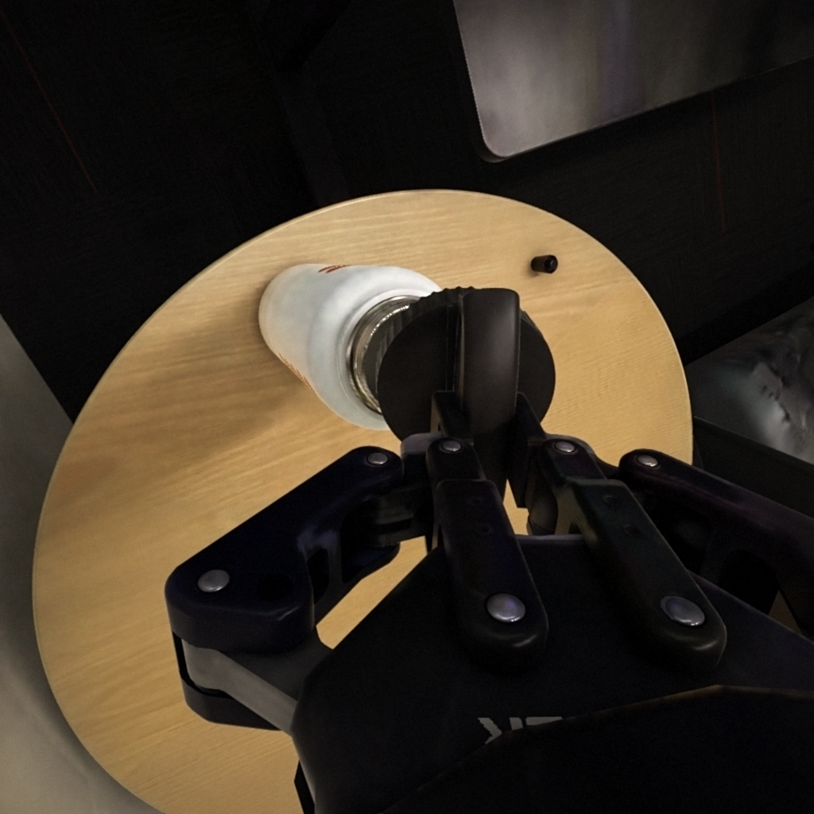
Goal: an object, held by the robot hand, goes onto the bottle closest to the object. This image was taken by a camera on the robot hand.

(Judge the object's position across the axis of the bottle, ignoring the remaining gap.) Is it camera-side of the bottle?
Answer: Yes.

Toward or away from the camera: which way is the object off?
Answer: Toward the camera

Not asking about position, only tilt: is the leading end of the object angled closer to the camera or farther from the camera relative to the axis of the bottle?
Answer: farther

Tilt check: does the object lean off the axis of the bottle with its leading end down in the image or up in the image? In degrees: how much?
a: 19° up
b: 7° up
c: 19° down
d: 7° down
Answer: a

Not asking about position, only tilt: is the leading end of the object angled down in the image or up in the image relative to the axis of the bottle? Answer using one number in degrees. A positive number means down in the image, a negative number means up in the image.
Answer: -19
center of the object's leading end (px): (459, 368)
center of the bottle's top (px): (417, 363)
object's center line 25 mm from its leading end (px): (468, 394)
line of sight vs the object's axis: 24°
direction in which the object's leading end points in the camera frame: [-0.03, -0.45, 0.89]
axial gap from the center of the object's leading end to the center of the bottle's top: 42.6 mm
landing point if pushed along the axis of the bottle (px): (417, 352)
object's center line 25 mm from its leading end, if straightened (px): (492, 380)
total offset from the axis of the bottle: 5.6 mm
